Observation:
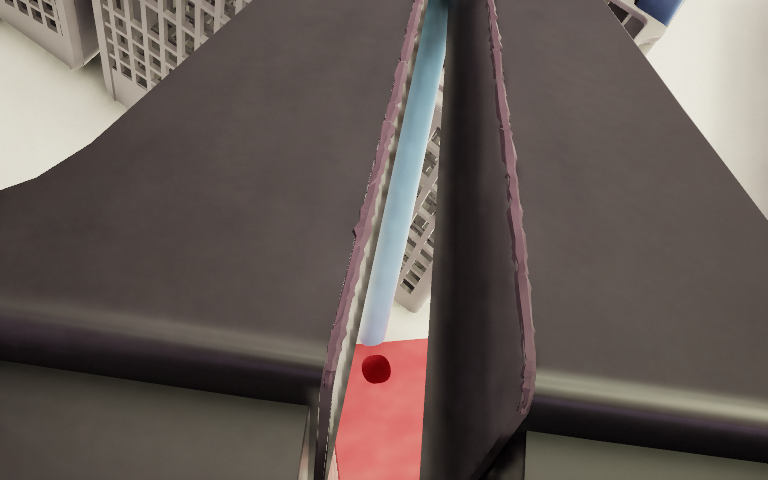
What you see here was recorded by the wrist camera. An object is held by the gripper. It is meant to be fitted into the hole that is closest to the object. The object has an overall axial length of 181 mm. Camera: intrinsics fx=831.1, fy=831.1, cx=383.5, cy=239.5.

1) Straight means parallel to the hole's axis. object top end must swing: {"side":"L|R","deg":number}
{"side":"R","deg":7.5}
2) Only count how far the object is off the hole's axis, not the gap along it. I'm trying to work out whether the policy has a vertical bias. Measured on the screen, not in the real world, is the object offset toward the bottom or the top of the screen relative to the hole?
Top
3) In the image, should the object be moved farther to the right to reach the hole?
Yes
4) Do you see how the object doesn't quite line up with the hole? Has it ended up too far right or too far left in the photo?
It's ended up too far left.
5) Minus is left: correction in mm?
3.4 mm
